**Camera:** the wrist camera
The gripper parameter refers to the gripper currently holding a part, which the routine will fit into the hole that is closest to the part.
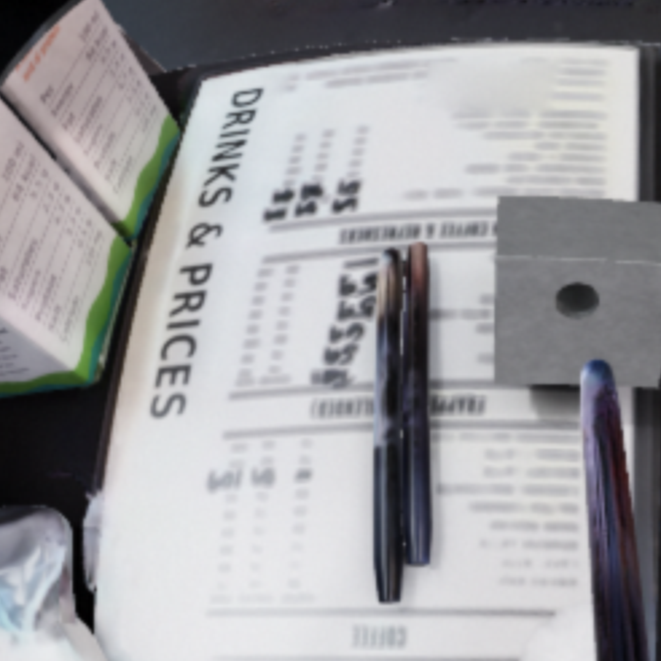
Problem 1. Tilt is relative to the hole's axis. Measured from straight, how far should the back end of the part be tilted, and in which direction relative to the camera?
5.7°, away from the camera
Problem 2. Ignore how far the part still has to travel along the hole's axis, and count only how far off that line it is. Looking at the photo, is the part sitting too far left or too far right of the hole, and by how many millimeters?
Too far right, 3.0 mm
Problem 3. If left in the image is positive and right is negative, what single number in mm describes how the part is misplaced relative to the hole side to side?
-3.0 mm
